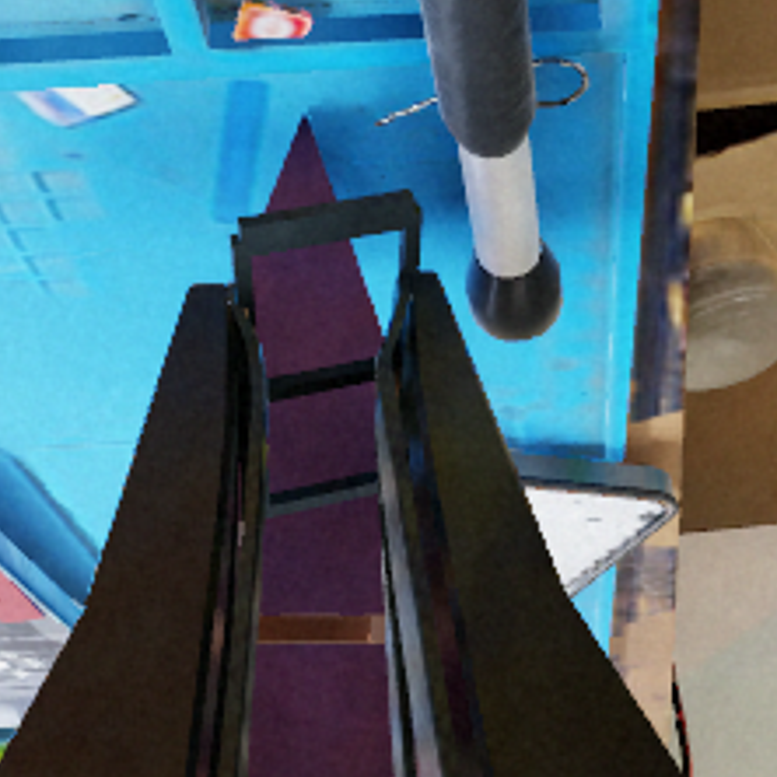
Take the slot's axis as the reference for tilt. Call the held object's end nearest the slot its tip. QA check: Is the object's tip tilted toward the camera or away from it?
The tip is tilted 22° toward the camera.

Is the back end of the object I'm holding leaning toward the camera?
No.

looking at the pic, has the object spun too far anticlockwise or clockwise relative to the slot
anticlockwise

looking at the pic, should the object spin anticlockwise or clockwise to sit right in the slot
clockwise

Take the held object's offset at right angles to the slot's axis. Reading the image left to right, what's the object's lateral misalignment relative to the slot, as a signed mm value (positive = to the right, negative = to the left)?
+4 mm

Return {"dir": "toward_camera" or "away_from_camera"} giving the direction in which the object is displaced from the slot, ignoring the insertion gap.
{"dir": "away_from_camera"}

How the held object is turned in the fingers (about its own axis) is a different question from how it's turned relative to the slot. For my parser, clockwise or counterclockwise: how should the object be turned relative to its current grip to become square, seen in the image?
clockwise

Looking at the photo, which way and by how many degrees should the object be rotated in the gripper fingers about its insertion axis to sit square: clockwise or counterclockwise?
clockwise, 14°
